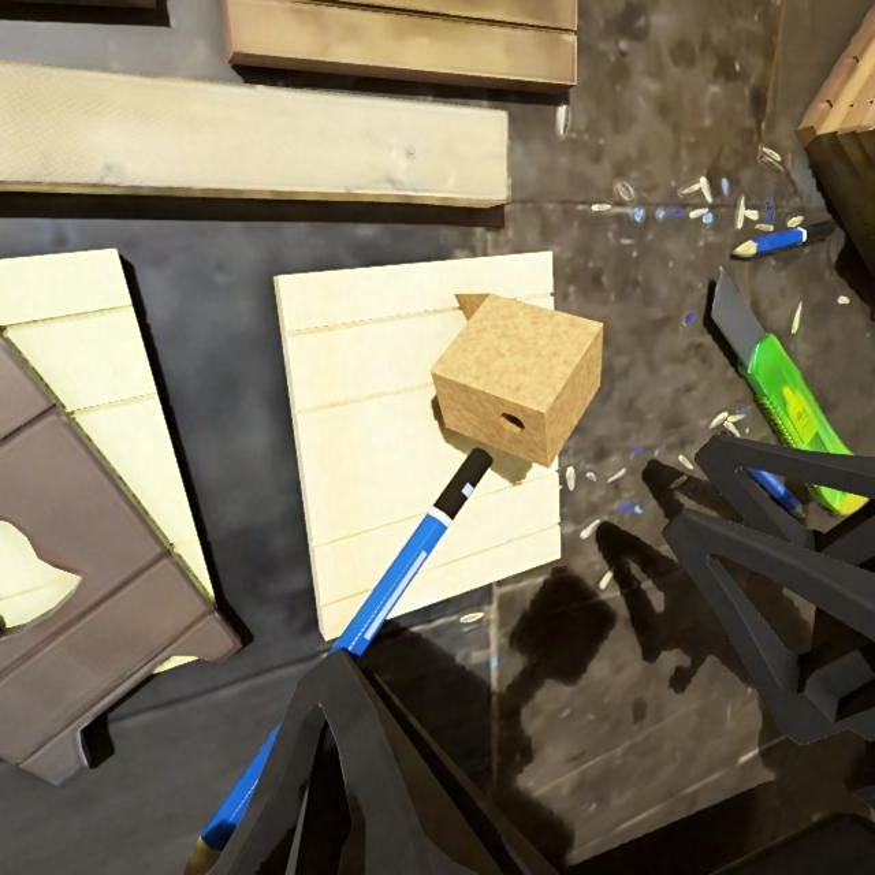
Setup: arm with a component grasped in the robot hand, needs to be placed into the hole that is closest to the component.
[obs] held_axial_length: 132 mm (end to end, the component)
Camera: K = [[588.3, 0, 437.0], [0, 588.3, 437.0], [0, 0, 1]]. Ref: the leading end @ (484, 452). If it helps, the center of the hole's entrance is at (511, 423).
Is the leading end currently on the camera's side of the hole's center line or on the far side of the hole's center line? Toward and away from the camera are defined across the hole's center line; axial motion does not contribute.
far side
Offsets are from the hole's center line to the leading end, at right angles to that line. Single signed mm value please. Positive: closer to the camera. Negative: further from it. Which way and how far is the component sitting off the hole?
-3.3
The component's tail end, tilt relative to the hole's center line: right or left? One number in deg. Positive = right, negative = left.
0
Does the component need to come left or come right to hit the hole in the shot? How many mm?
Right, 1.8 mm
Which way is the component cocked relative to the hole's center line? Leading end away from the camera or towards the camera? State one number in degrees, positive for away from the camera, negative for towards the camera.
-7
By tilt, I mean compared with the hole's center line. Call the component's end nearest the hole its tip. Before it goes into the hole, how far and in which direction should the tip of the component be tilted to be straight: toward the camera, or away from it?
7° away from the camera
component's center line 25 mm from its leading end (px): (437, 520)
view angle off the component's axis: 71 degrees
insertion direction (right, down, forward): [0.54, -0.73, 0.43]
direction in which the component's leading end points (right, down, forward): [0.56, -0.77, 0.31]
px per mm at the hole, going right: 3.3
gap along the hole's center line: 11.6 mm
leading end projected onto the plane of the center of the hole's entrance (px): (503, 424)
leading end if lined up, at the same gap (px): (492, 451)
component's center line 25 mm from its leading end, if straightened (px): (439, 518)
